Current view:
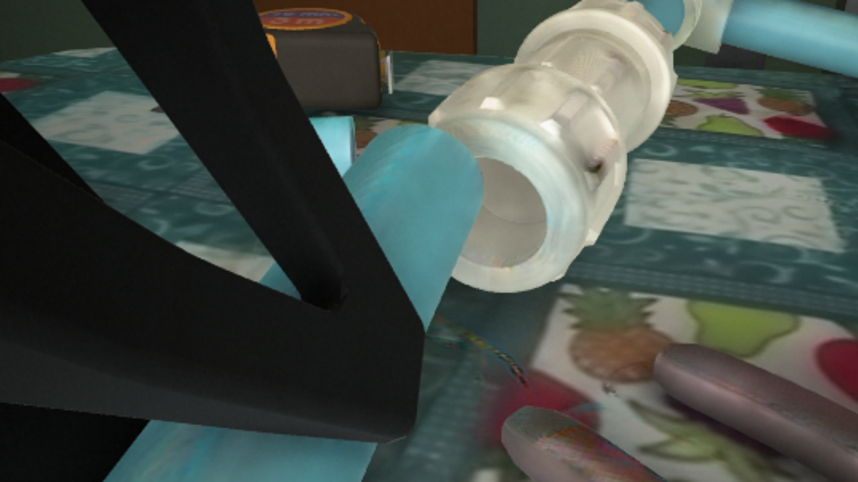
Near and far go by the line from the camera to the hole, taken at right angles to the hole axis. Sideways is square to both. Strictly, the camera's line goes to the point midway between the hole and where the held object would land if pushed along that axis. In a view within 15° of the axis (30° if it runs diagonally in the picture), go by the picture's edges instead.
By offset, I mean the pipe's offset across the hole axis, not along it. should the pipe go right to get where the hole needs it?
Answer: yes

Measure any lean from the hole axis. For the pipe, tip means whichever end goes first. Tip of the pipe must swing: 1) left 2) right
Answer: 2

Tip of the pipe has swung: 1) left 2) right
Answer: 1

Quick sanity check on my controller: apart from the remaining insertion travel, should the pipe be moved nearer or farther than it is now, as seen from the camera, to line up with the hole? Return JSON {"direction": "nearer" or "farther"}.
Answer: {"direction": "farther"}
